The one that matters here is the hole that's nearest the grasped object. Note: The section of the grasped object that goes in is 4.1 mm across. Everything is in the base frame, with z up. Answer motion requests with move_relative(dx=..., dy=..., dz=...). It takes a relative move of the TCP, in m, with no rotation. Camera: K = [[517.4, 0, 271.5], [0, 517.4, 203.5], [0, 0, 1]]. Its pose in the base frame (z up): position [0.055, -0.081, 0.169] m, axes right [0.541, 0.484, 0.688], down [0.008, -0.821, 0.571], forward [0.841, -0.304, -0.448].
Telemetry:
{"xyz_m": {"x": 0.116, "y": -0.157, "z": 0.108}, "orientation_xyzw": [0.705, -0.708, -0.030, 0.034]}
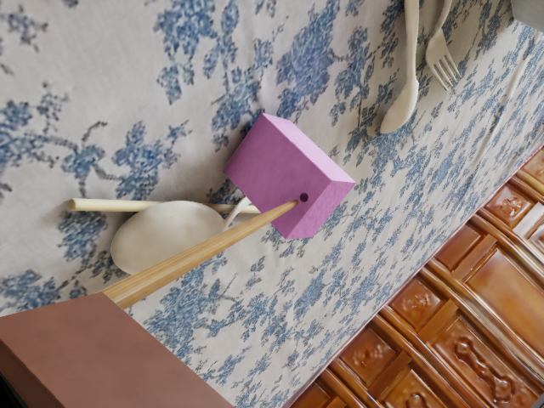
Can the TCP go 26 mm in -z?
move_relative(dx=0.000, dy=0.000, dz=-0.026)

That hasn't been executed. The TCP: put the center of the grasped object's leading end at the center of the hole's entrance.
move_relative(dx=0.001, dy=0.004, dz=0.002)
